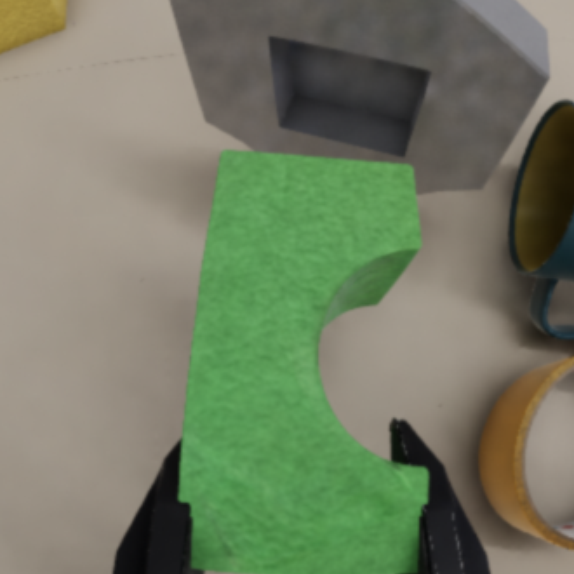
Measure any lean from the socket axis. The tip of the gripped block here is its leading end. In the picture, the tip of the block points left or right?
left
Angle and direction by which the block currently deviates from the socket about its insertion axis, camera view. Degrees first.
4° clockwise
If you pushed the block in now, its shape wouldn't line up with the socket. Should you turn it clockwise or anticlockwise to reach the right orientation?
Turn it anticlockwise.
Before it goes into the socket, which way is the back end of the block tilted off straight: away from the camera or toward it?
The back end is tilted 5° toward the camera.
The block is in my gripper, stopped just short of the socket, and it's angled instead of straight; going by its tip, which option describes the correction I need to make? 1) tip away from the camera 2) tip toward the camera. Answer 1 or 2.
2
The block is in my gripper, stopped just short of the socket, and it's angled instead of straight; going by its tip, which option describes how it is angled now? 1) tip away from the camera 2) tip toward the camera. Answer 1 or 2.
1
